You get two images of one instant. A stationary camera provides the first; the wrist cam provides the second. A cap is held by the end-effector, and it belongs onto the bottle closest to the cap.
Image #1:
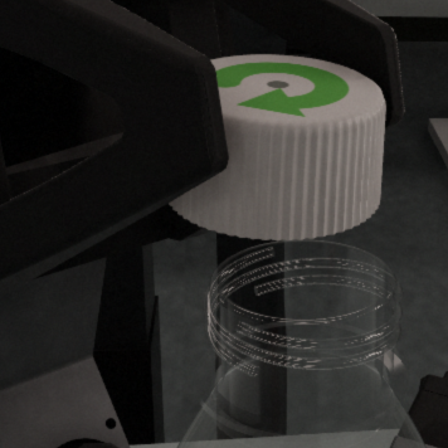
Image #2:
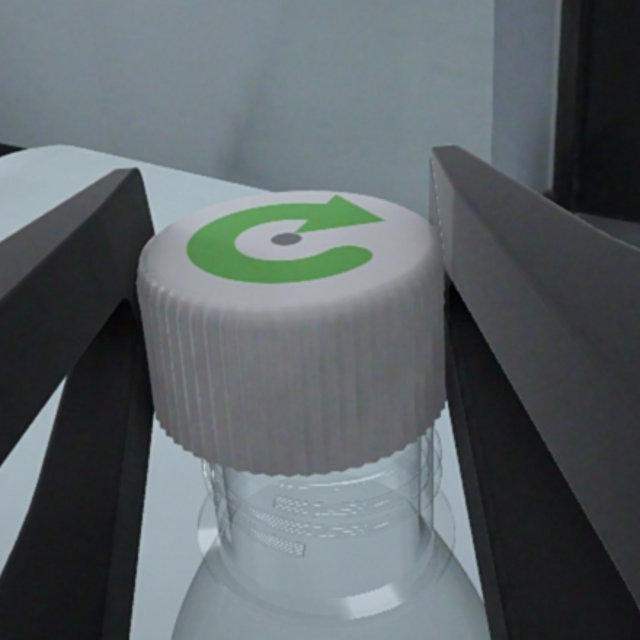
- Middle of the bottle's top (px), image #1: (304, 277)
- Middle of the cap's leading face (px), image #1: (274, 193)
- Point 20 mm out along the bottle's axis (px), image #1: (306, 150)
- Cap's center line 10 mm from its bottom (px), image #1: (276, 130)
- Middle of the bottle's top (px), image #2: (316, 412)
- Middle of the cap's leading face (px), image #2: (298, 383)
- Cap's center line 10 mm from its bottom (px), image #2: (291, 300)
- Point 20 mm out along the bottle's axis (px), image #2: (307, 265)
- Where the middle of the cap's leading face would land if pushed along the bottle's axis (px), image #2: (303, 460)
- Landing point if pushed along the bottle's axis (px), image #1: (274, 254)
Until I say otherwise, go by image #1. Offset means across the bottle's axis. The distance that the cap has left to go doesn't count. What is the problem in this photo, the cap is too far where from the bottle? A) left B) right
A
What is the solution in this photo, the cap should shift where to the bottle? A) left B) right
B
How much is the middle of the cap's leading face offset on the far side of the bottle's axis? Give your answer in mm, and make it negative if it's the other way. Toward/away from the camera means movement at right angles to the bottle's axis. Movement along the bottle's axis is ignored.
+7.7
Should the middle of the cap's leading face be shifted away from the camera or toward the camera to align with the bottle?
Toward
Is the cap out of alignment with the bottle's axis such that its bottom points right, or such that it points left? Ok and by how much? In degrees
Left, 1.5 degrees
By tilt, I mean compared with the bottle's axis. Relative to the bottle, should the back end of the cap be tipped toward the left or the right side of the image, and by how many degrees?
Toward the left side, 1.5 degrees
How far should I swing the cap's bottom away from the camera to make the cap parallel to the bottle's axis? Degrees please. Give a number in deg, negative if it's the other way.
-1.3
